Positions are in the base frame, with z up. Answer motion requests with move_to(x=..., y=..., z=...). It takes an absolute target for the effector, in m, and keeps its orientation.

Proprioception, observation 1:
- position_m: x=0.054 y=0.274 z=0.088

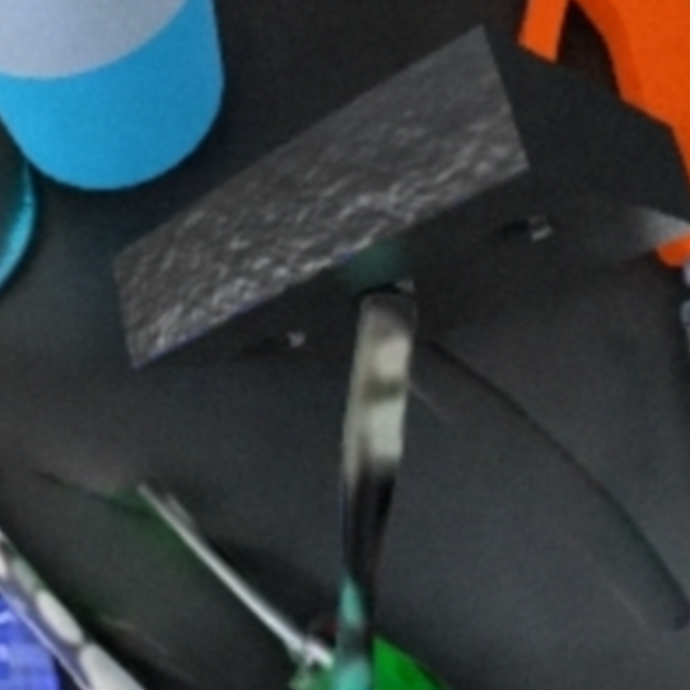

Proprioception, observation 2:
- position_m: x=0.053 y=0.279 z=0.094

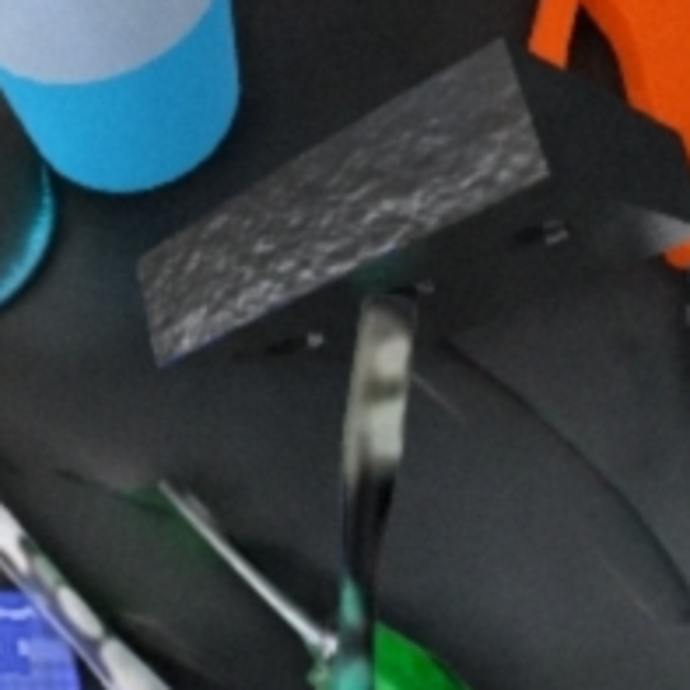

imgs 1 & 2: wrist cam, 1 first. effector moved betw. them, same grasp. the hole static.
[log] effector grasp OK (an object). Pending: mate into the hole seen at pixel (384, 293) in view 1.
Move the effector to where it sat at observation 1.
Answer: move_to(x=0.054, y=0.274, z=0.088)
